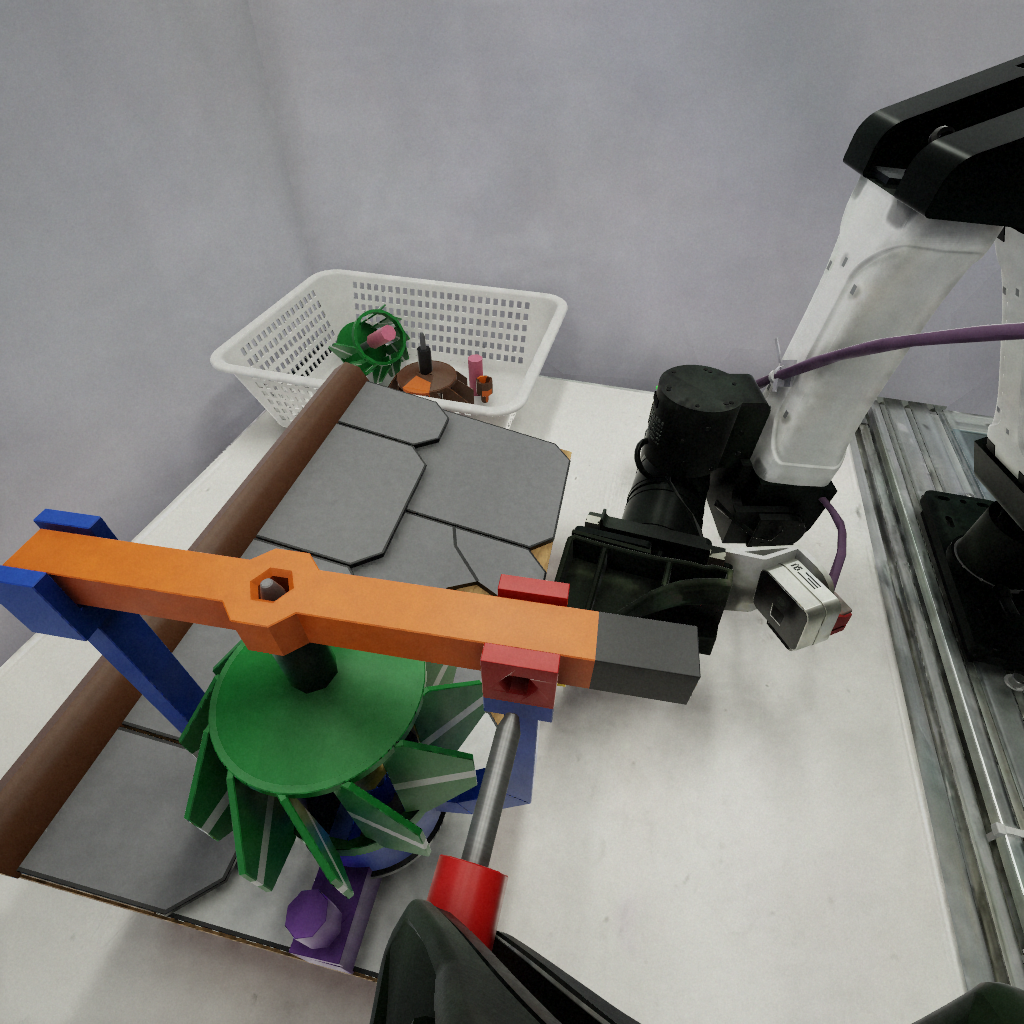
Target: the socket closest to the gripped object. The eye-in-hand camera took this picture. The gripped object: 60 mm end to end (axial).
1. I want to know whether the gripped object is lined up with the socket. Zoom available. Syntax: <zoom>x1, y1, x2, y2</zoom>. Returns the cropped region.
<zoom>440, 610, 660, 830</zoom>
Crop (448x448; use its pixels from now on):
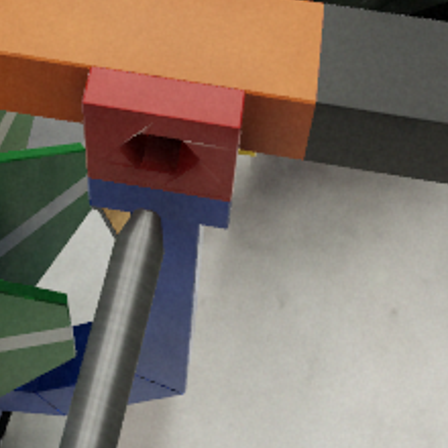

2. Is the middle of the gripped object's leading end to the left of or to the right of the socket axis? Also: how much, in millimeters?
0 mm

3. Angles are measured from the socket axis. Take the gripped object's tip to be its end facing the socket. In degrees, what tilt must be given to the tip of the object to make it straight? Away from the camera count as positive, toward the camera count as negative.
+9°

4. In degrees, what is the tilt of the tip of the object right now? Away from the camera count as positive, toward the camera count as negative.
-9°

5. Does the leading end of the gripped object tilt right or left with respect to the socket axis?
Right

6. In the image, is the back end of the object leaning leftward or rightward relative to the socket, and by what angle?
Leftward, 4°

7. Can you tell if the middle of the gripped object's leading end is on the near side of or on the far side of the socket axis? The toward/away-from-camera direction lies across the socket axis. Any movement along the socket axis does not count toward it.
Far side

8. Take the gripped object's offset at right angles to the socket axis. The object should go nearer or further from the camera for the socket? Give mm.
Nearer, 8 mm.
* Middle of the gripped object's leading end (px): [148, 212]
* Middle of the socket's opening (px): [159, 154]
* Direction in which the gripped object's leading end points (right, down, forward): [0.25, -0.78, 0.56]
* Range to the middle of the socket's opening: 13.9 cm
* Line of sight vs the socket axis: 63°
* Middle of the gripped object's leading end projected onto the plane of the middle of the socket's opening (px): [153, 183]
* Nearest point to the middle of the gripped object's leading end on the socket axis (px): [153, 183]
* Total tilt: 10°
